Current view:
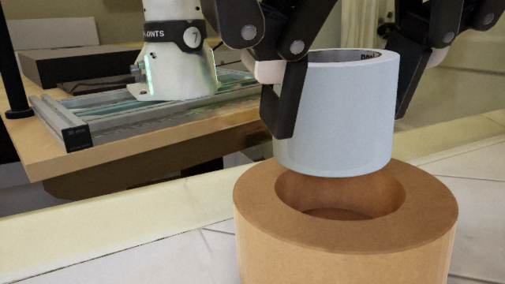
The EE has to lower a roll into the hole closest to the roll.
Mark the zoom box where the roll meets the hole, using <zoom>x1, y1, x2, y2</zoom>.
<zoom>180, 4, 460, 284</zoom>
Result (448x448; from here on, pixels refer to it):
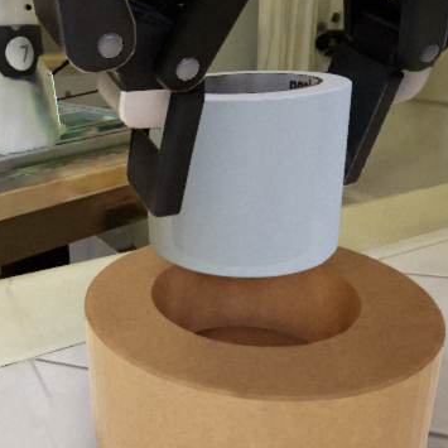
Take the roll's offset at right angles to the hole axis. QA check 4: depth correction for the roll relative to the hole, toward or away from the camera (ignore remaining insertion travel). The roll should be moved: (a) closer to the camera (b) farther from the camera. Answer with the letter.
a
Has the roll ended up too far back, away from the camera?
Yes
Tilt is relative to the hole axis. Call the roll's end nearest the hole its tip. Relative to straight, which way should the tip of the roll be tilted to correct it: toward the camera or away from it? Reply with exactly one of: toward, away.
toward
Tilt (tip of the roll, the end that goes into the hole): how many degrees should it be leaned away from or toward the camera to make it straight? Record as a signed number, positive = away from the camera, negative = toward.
-2°
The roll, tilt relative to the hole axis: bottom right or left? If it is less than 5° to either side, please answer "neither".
neither
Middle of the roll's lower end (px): [240, 237]
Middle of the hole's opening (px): [251, 291]
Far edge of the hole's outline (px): [252, 252]
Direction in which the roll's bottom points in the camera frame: [0.06, 0.93, 0.36]
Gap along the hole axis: 9.9 mm
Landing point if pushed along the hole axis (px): [239, 266]
